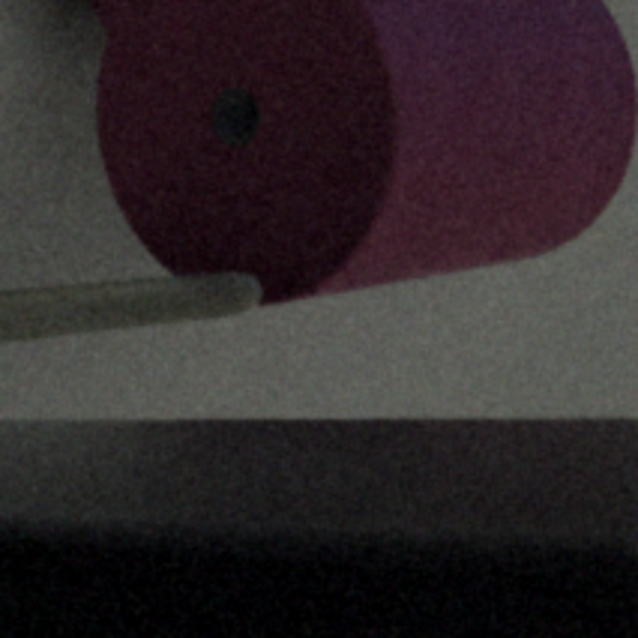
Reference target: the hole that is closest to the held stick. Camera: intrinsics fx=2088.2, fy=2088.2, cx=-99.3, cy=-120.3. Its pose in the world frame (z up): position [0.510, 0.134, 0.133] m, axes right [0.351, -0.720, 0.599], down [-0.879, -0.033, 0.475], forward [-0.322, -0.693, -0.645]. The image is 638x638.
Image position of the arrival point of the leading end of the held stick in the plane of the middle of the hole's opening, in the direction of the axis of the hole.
[254, 291]

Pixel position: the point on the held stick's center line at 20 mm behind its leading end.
[142, 302]

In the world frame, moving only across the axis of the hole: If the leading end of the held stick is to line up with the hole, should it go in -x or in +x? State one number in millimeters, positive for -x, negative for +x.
-15

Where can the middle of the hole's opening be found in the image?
[235, 117]

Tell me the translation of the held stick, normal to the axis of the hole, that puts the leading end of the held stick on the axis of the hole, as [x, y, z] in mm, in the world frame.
[14.9, 0.0, -11.5]

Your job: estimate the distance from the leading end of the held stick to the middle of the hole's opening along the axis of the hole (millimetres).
1

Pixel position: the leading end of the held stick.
[249, 291]

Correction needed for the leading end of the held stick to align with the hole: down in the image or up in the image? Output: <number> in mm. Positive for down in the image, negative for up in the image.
-19

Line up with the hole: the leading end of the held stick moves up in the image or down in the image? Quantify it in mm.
19 mm up

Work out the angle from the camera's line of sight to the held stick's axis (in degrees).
33

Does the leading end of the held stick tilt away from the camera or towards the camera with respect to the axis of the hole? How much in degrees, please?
5° away

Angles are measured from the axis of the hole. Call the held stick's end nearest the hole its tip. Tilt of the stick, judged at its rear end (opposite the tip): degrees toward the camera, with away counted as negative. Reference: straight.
5°

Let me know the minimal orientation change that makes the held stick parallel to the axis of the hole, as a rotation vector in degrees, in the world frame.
[-2, 0, 5]

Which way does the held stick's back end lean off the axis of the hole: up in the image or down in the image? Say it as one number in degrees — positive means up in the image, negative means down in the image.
2

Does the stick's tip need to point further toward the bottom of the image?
No

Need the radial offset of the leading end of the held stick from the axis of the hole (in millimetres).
19
